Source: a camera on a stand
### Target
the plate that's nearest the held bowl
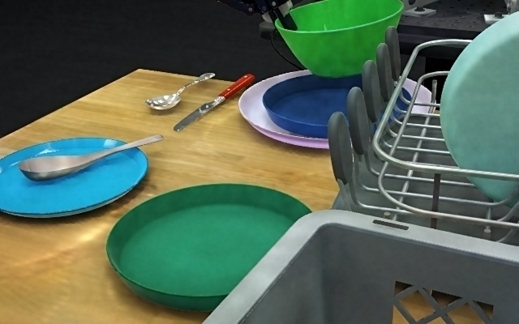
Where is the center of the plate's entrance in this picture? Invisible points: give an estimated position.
(336, 97)

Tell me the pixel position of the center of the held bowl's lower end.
(344, 66)

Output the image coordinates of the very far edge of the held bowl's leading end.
(344, 56)

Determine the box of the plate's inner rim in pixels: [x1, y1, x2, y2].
[264, 73, 410, 125]

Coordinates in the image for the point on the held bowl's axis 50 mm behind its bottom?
(340, 28)

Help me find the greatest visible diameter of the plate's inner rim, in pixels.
146 px

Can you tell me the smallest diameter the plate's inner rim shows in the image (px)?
52 px

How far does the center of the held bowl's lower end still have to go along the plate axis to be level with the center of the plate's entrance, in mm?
29.7 mm

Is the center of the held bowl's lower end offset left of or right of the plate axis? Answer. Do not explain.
Right

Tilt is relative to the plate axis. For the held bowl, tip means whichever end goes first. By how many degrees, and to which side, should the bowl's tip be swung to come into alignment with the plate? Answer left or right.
7 degrees, left

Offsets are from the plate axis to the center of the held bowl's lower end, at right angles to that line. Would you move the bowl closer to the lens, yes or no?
Yes

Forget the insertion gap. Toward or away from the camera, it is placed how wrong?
Too far away from the camera
